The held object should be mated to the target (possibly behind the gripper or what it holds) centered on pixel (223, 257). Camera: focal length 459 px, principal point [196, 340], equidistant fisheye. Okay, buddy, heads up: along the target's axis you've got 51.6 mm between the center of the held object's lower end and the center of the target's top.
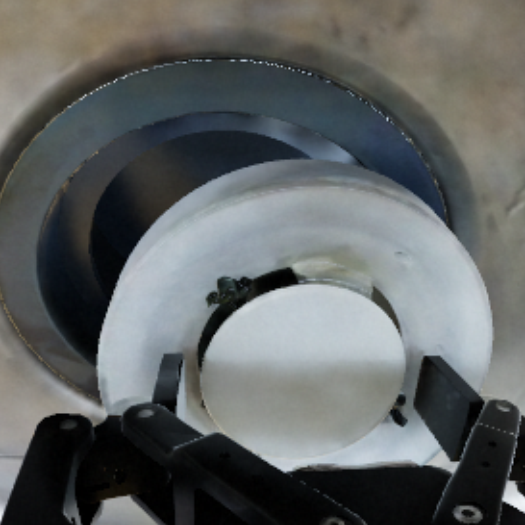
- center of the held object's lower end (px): [301, 353]
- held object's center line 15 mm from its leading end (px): [308, 376]
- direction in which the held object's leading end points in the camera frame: [0.03, -0.50, 0.86]
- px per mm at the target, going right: 2.3
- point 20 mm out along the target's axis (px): [224, 285]
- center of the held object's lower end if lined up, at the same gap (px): [226, 341]
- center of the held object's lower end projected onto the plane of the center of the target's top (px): [284, 269]

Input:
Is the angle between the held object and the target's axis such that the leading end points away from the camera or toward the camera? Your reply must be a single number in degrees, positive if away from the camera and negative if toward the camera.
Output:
15

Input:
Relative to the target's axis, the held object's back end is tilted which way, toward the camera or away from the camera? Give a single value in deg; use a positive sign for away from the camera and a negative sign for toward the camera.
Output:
-15

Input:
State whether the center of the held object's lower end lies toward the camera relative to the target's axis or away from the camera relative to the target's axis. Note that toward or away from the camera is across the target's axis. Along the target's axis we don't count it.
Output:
away

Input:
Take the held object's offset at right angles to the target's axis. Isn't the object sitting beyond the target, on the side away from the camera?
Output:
Yes
